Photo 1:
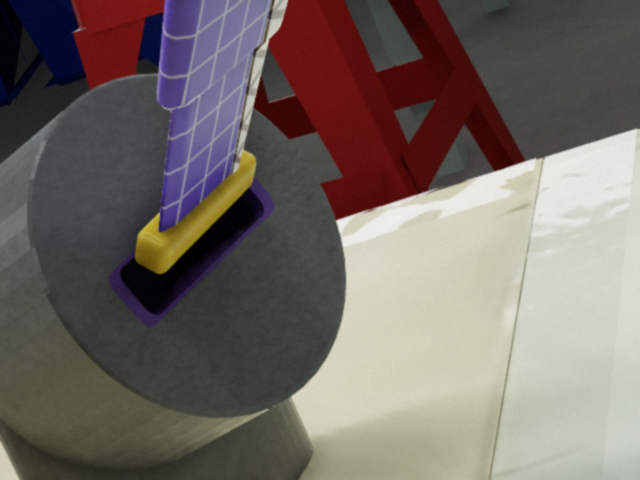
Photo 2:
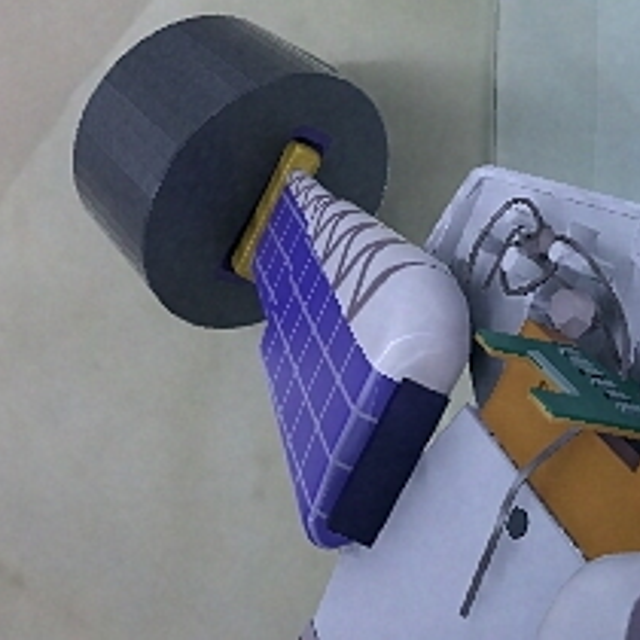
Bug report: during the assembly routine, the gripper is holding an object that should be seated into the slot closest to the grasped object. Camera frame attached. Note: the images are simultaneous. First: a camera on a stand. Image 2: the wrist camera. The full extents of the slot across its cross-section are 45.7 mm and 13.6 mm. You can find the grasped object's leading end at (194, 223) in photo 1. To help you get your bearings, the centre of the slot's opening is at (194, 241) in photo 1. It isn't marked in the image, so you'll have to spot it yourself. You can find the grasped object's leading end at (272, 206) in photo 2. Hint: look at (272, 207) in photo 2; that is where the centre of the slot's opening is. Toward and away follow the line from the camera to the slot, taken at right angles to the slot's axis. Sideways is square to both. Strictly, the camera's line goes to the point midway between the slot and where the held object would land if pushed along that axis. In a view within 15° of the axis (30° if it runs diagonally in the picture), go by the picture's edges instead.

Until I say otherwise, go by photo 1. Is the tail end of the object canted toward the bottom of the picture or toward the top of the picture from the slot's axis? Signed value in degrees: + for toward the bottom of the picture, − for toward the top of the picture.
-31
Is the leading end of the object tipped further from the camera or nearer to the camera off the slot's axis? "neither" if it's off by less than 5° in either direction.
neither
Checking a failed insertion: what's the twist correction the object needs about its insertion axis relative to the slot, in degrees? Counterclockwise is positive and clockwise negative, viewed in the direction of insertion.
-2°
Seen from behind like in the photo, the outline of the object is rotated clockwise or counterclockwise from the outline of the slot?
counterclockwise
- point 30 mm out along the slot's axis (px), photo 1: (261, 194)
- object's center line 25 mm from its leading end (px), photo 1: (207, 144)
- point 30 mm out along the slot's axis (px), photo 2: (339, 266)
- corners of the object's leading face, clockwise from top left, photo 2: (289, 137), (316, 149), (255, 273), (229, 261)
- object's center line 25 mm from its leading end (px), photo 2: (289, 234)
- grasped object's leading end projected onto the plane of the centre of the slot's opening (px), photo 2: (266, 201)
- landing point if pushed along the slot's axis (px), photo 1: (188, 227)
